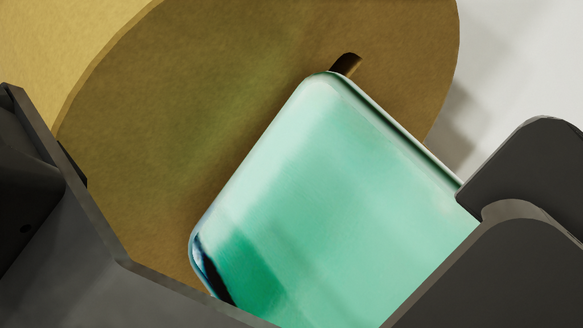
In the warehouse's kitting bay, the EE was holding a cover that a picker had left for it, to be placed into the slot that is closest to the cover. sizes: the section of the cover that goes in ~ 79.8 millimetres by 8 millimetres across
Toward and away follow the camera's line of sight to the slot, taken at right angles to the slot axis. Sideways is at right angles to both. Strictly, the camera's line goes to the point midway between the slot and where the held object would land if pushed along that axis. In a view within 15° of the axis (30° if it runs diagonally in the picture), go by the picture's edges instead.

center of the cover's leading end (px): (248, 158)
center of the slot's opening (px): (276, 149)
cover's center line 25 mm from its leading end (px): (295, 212)
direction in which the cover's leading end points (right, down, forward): [-0.60, -0.64, 0.48]
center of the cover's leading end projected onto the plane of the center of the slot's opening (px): (241, 149)
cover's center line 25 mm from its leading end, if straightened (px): (287, 213)
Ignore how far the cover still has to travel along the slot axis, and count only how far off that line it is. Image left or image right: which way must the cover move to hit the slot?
Image right
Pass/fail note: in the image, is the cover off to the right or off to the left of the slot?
Off to the left
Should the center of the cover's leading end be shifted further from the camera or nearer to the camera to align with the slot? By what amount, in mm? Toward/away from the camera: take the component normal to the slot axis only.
11 mm further
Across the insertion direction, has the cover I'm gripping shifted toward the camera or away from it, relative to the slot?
It has shifted toward the camera.
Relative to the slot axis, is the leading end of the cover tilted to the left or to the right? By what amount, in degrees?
5° left
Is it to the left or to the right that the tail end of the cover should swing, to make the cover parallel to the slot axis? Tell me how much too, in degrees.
5° left
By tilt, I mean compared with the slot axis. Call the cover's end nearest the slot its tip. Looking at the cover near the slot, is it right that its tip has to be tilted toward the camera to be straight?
No
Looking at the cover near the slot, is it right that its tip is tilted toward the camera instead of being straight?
Yes
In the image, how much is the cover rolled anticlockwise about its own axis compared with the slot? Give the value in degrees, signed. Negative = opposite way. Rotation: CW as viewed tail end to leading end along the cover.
1
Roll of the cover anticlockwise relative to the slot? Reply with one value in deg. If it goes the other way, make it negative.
1
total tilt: 7°
